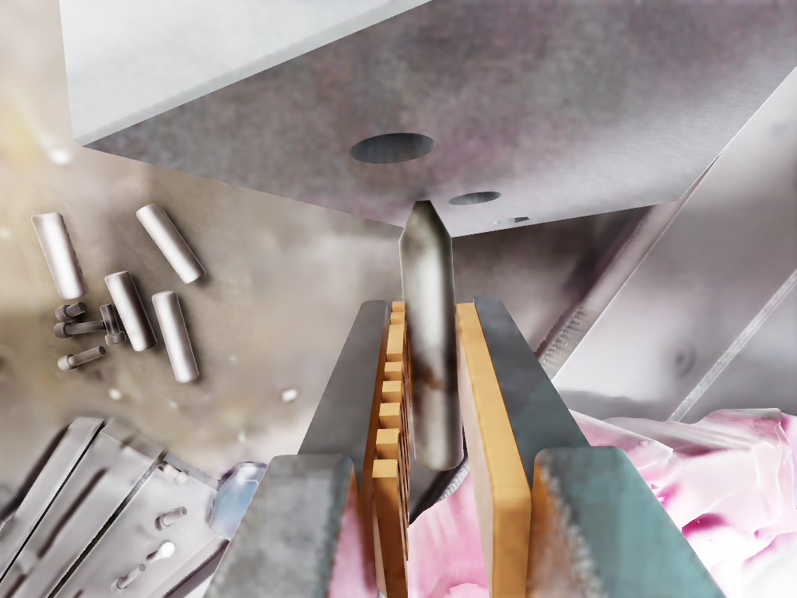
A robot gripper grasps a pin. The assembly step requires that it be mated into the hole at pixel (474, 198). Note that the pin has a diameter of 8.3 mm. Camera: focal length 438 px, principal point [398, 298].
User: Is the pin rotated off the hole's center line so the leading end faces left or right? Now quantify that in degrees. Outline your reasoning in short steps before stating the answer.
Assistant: Leading end at [422, 201]
30 mm back along its center line: [434, 383]
If it were straight, that would be at [441, 391]
The difference has a component of 8.6 px left
At about 6.17 px/mm, that's 8.6 / 6.17 = 1.4 mm
Its rear end leans asin(1.4 / 30) = 3° that way, so its leading end points right
=> 3° right
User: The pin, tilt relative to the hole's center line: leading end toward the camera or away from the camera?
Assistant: Toward
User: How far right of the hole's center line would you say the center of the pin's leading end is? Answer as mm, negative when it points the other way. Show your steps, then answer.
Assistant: Leading end at [422, 201], hole at [474, 198]
Gap along the axis ≈ 0.9 mm
Pushed straight in, it lands at [421, 195]
Its miss has a component of 51.9 px left
Scale that way ≈ 6.16 px/mm
Offset = 51.9 / 6.16 = 8.4 mm
=> -8.4
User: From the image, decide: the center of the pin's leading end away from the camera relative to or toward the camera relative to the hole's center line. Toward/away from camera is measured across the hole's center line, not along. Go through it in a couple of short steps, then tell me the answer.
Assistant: Leading end at [422, 201], hole at [474, 198]
Gap along the axis ≈ 0.9 mm
Pushed straight in, it lands at [421, 195]
Its miss has a component of 10.4 px toward the camera
Scale that way ≈ 1.34 px/mm
Offset = 10.4 / 1.34 = 7.8 mm
=> Toward
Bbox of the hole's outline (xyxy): [447, 191, 501, 205]
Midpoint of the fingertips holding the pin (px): [431, 341]
